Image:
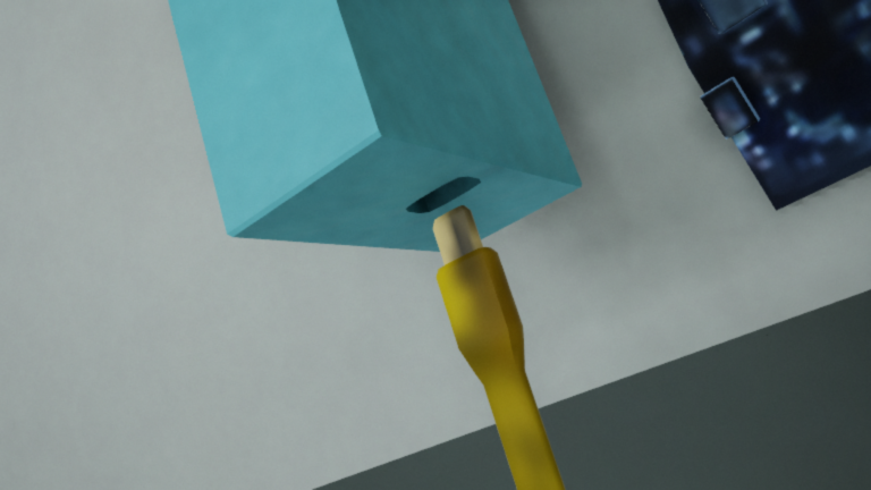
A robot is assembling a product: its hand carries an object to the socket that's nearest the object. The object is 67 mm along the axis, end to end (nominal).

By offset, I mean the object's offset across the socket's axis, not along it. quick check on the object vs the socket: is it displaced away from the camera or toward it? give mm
toward the camera, 5 mm
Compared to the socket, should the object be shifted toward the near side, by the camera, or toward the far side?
Toward the far side, 5 mm.
